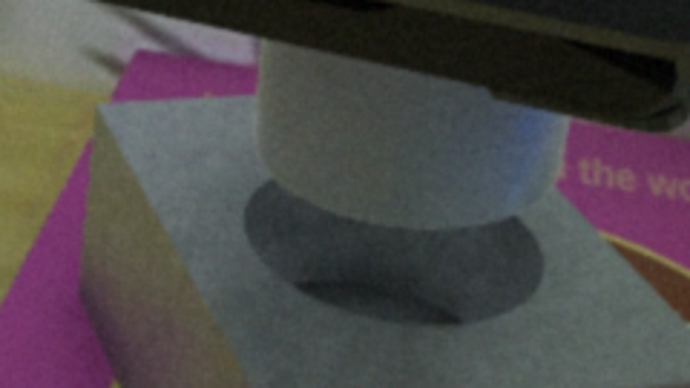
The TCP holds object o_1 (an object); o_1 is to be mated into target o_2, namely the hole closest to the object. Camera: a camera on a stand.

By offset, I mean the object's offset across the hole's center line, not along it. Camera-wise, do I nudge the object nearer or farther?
nearer
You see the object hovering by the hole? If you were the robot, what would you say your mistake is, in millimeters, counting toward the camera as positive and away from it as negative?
-3 mm
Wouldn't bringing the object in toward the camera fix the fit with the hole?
Yes
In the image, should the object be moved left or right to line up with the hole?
Right
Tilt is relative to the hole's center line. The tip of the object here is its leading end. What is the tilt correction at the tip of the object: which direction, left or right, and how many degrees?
Left, 4°
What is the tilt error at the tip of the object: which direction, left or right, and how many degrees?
Right, 4°
